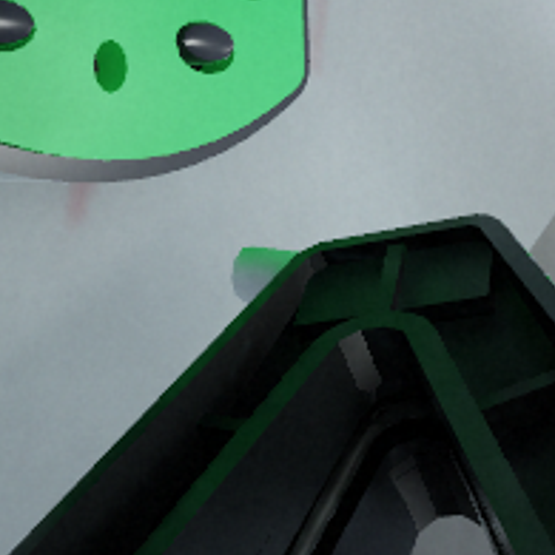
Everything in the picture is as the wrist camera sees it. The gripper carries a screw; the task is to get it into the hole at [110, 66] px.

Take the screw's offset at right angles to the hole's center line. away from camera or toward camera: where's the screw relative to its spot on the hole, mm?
toward camera, 1.2 mm
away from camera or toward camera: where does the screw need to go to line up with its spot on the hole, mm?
away from camera, 1.2 mm
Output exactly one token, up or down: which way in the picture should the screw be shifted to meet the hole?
up
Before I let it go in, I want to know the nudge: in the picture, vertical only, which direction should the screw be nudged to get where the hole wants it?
Up
